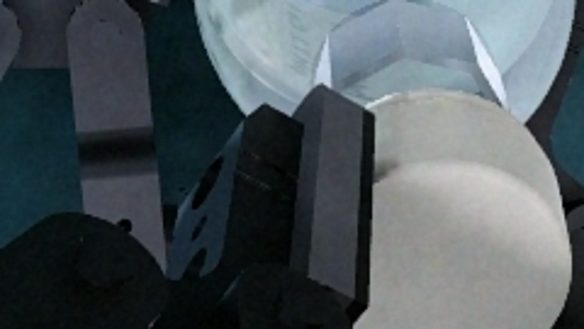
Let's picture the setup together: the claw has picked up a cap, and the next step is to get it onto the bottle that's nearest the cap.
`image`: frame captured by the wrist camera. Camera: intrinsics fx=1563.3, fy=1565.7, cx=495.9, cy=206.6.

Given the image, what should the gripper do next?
Shift the cap 3.2 mm nearer to the camera. Then guide it straight on.

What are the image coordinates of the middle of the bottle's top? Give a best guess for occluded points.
[414, 139]

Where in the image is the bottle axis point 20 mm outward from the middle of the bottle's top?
[429, 221]

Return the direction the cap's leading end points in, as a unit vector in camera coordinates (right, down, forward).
[-0.11, -0.50, 0.86]

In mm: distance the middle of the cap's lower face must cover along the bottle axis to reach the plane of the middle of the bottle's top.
9.3 mm

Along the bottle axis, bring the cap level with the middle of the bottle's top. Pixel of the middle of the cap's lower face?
[421, 160]

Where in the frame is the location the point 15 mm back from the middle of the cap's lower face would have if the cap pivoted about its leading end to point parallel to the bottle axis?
[441, 263]
